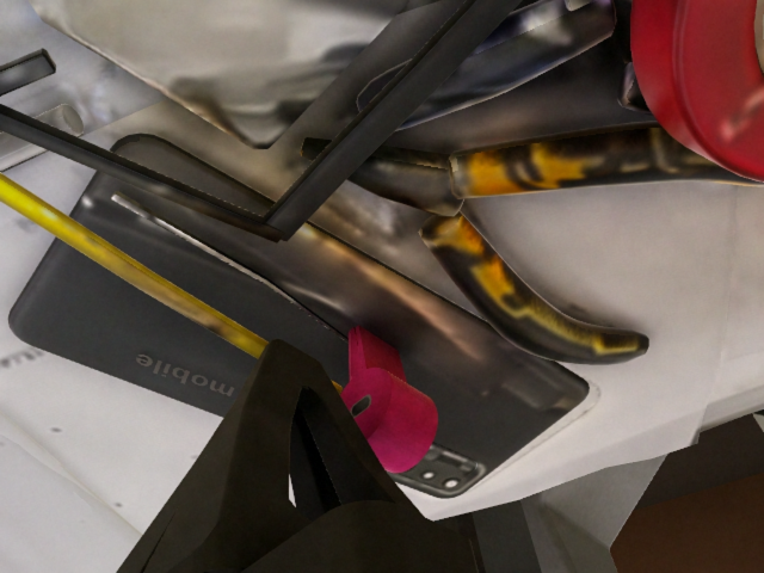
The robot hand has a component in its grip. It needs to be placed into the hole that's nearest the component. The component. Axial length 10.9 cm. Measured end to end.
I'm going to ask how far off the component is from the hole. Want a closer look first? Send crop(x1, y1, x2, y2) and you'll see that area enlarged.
crop(280, 340, 400, 460)
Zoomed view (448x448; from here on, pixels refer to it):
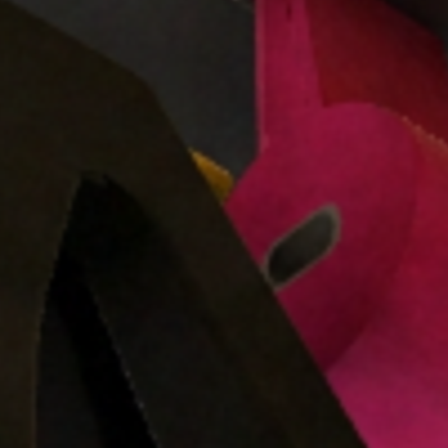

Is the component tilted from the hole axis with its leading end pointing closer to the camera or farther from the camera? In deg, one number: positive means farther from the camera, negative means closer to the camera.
-2.7

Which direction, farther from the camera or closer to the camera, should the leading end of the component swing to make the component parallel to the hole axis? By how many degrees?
farther, 2.7 deg

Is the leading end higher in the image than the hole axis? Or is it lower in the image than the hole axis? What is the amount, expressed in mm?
0 mm

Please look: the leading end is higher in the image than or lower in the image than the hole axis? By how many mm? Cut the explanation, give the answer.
0 mm

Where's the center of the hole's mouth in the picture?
[300, 248]

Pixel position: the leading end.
[209, 202]

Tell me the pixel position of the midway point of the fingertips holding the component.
[34, 85]

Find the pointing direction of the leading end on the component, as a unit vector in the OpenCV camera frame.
[0.71, 0.53, 0.47]

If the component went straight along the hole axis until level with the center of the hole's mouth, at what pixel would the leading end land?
[298, 252]
